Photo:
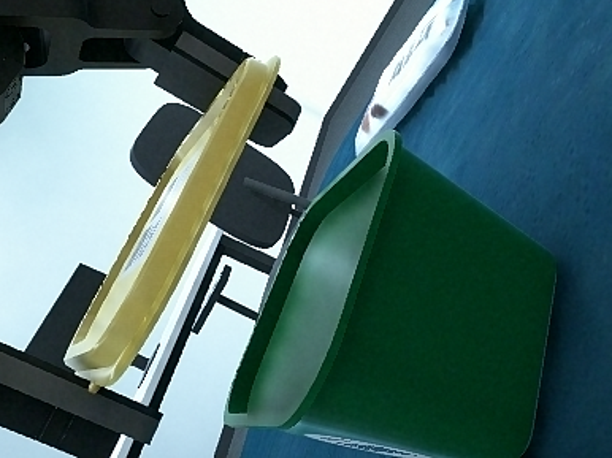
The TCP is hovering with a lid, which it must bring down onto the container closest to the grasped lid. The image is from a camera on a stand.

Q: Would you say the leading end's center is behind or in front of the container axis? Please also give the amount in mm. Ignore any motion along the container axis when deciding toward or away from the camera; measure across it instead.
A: Can't tell exactly from this view: probably between 19.0 mm in front and 9.0 mm in front. I'd look again from closer, or from another side.
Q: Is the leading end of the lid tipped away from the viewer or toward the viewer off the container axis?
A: Away
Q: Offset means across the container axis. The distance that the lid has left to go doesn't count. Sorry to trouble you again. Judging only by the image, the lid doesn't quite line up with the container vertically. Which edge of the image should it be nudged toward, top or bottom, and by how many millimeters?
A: Top, 0.7 mm
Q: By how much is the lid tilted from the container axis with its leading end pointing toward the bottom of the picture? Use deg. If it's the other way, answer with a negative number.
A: 2.7
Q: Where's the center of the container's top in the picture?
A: (300, 284)
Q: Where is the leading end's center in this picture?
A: (172, 229)
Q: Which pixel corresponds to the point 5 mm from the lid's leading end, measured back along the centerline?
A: (154, 219)
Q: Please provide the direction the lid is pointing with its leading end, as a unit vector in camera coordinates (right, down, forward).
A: [0.84, 0.49, 0.23]
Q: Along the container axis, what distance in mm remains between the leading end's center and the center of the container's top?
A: 36.1 mm
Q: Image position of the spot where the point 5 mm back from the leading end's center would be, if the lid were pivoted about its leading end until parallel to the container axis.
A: (153, 220)
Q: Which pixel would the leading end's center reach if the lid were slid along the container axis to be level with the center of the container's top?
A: (306, 290)
